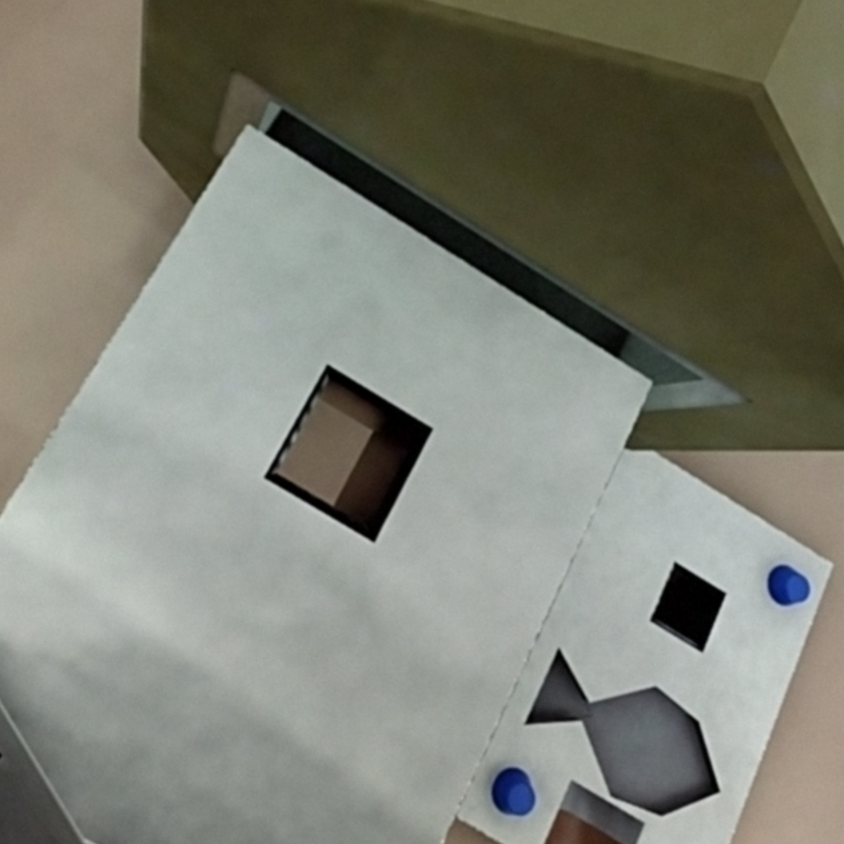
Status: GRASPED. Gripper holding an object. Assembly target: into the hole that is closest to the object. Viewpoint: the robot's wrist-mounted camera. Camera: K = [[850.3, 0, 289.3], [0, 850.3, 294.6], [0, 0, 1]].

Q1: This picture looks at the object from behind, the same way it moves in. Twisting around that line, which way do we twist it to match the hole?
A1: Counterclockwise.
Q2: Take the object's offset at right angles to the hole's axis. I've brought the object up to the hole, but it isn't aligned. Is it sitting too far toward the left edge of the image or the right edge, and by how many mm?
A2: The left edge, 3.1 mm
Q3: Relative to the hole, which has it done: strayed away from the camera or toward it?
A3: toward
